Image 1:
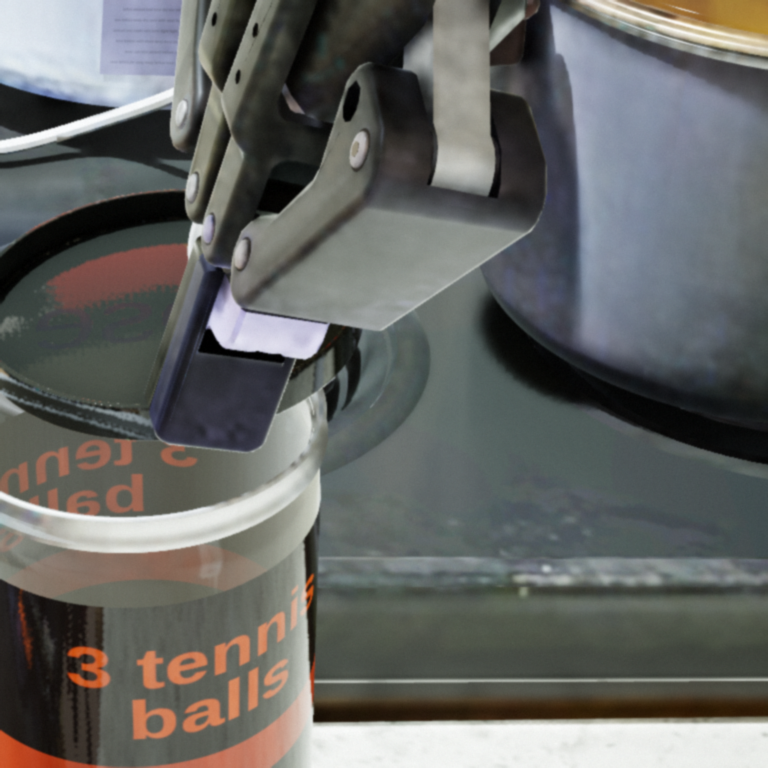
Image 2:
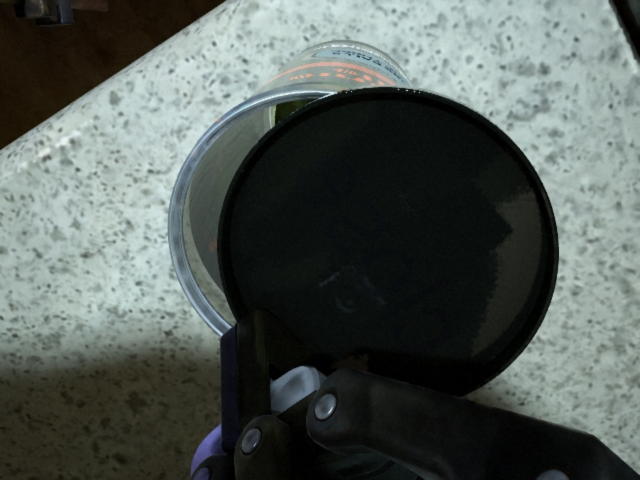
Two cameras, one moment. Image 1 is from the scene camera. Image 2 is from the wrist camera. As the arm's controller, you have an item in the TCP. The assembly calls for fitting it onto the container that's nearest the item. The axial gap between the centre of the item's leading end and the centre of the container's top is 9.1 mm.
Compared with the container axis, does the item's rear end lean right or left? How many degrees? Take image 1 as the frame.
4° left
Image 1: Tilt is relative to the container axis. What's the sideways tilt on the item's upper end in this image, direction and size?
Left, 4°
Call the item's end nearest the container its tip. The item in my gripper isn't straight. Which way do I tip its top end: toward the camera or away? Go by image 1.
Away from the camera.
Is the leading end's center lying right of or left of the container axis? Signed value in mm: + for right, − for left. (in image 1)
8.0
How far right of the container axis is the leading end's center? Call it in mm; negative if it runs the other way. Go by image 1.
8.0
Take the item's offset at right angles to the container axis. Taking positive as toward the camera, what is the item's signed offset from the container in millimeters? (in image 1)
-14.9 mm
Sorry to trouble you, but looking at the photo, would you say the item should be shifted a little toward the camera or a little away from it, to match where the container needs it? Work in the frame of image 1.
toward
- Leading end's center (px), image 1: (171, 323)
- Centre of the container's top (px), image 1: (132, 404)
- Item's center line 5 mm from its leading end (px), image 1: (169, 302)
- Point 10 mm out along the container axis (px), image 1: (131, 361)
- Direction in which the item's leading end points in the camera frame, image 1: [0.02, 0.80, 0.60]
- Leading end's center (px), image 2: (384, 249)
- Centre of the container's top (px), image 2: (315, 242)
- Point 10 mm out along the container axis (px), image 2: (312, 256)
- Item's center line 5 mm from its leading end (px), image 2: (382, 256)
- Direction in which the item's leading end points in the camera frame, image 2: [0.14, -0.29, 0.95]
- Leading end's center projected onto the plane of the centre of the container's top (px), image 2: (383, 237)
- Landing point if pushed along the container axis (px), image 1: (172, 361)
